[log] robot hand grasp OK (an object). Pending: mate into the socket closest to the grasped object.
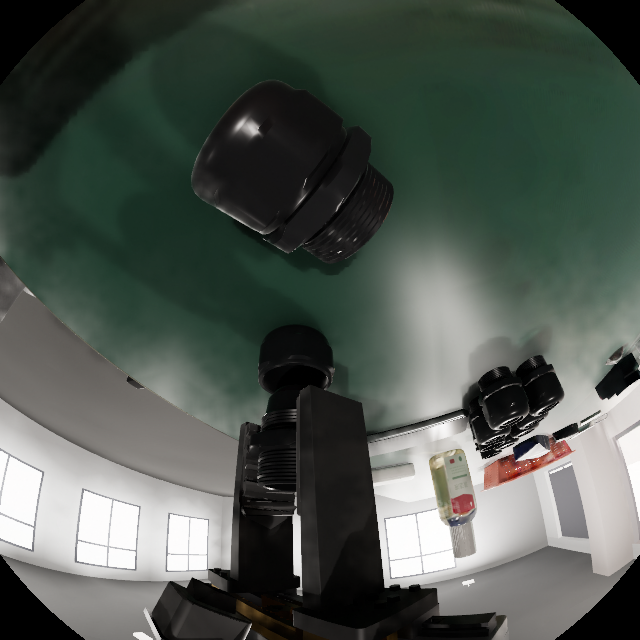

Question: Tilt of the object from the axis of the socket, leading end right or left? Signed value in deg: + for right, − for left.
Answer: 1
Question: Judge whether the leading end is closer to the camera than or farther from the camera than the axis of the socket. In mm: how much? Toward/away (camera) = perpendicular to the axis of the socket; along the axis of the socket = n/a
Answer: 3.3 mm closer
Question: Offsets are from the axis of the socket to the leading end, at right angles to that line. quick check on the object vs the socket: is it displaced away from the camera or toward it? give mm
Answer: toward the camera, 3.3 mm
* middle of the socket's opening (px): (295, 382)
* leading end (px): (297, 394)
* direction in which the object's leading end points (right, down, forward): [-0.03, -0.74, 0.67]
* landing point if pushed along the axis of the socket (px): (297, 379)
